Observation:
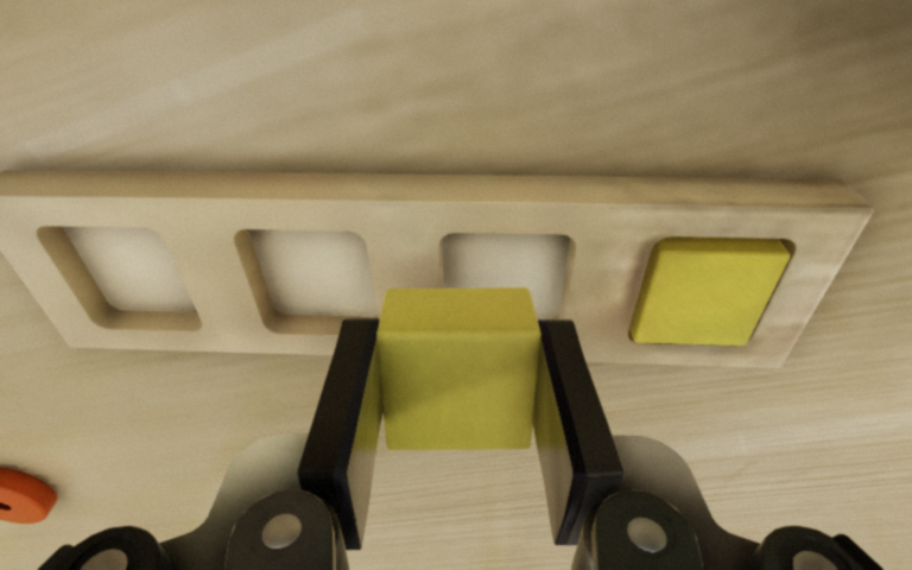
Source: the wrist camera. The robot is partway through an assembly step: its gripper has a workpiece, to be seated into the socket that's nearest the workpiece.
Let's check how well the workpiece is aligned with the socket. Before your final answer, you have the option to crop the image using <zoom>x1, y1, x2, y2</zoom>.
<zoom>310, 170, 660, 520</zoom>
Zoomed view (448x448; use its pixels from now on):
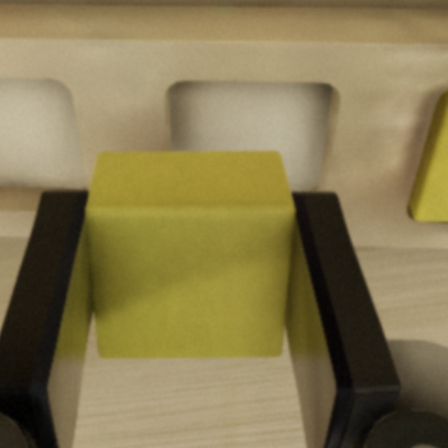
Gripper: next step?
Swing the workpiece's back end 4 degrees left and 10 degrees away from the camera, pivoting on its leading end. Move the workpiece 11.0 mm right and 2.8 mm away from the camera. Then slide it straight in.
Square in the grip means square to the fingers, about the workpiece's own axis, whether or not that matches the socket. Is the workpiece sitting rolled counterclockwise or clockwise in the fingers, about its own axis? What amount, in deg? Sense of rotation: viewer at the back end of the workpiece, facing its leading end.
counterclockwise, 1 degree
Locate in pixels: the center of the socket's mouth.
(248, 155)
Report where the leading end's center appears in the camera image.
(189, 223)
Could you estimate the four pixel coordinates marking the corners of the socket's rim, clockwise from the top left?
(163, 80), (343, 83), (321, 220), (169, 216)
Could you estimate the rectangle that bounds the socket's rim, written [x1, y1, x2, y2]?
[163, 80, 343, 220]
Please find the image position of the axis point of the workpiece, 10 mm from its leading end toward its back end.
(189, 259)
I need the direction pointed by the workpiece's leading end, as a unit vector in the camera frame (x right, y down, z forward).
[-0.01, -0.49, 0.87]
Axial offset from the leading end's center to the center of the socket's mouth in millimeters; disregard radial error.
22.1 mm
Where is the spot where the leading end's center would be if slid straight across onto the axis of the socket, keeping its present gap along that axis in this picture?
(250, 235)
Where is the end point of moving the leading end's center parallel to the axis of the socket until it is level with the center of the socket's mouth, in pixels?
(194, 144)
